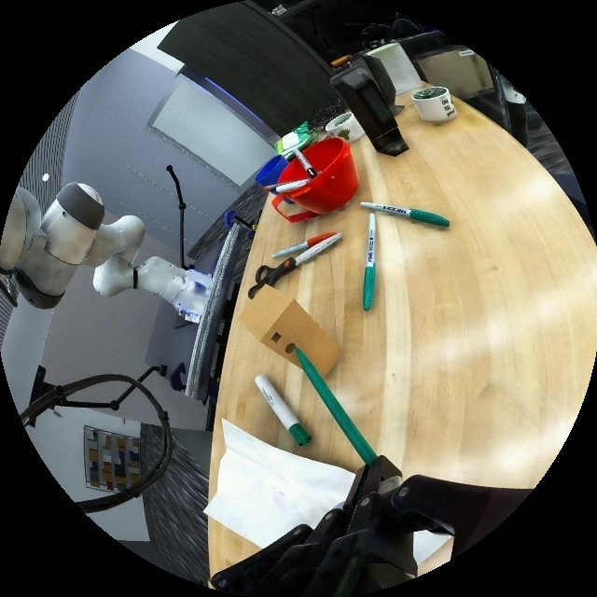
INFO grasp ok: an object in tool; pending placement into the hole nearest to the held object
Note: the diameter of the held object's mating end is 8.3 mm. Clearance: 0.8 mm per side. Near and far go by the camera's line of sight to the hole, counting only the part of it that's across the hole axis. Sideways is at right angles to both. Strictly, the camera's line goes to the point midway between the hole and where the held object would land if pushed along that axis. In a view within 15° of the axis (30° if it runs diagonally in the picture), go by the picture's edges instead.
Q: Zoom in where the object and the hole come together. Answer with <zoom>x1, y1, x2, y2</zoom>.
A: <zoom>260, 310, 360, 410</zoom>
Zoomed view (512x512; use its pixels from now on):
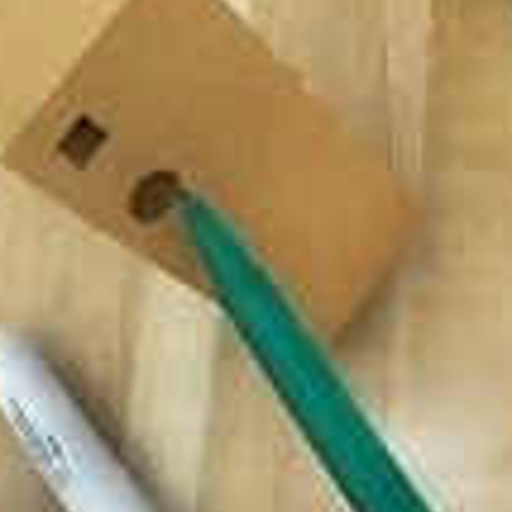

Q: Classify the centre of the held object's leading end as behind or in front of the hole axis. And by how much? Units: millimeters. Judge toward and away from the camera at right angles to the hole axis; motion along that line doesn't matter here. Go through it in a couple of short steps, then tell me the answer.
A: Leading end at (180, 189), hole at (154, 196)
Gap along the axis ≈ 2.8 mm
Pushed straight in, it lands at (170, 181)
Its miss has a component of 2.9 px away from the viewer
Scale that way ≈ 4.12 px/mm
Offset = 2.9 / 4.12 = 0.7 mm
=> 0.7 mm behind

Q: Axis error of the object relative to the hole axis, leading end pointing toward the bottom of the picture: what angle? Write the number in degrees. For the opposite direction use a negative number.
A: -16

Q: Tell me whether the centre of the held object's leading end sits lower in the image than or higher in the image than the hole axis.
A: Higher

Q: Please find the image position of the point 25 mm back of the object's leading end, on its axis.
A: (252, 301)

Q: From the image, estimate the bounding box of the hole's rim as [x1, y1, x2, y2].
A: [129, 169, 179, 222]

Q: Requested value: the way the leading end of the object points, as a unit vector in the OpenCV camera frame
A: [-0.43, -0.51, 0.74]

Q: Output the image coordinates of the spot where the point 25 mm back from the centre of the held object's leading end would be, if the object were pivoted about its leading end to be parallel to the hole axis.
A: (281, 266)
